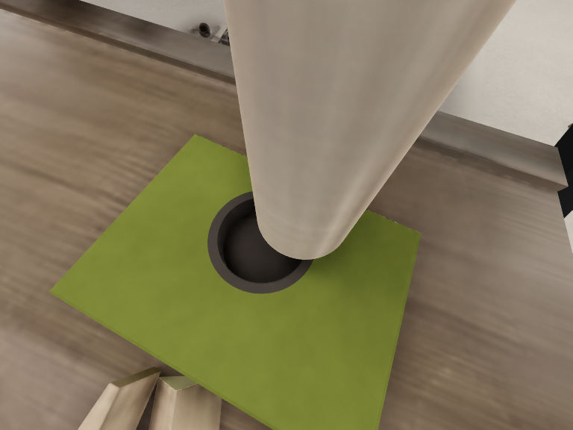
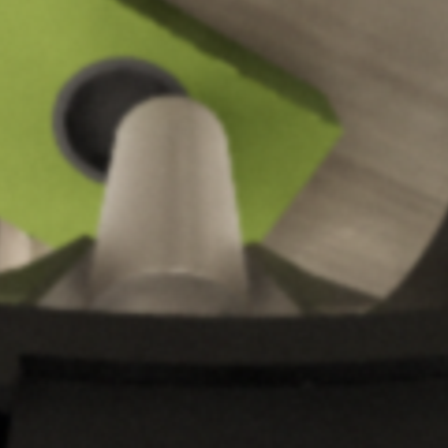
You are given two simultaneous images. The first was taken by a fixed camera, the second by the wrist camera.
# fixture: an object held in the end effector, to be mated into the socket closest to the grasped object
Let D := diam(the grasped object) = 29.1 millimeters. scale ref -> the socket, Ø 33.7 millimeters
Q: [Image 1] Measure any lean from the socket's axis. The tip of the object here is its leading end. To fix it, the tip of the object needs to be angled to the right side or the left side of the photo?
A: It needs to be angled to the left side.

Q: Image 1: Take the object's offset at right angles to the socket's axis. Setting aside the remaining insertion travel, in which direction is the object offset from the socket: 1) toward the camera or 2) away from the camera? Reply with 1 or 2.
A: 2

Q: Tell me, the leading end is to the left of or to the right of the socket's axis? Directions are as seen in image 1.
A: right

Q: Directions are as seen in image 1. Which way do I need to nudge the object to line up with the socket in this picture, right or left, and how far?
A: Left, 12.6 mm

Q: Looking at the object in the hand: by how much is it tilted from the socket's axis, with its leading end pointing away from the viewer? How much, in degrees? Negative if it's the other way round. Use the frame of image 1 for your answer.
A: -2.6
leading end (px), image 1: (303, 215)
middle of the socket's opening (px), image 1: (263, 236)
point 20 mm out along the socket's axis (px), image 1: (261, 213)
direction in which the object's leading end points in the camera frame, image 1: [-0.05, 0.47, 0.88]
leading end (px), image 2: (170, 146)
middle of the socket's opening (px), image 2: (123, 124)
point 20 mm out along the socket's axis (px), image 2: (120, 154)
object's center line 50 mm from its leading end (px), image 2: (168, 235)
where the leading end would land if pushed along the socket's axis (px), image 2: (170, 123)
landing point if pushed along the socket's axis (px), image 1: (297, 232)
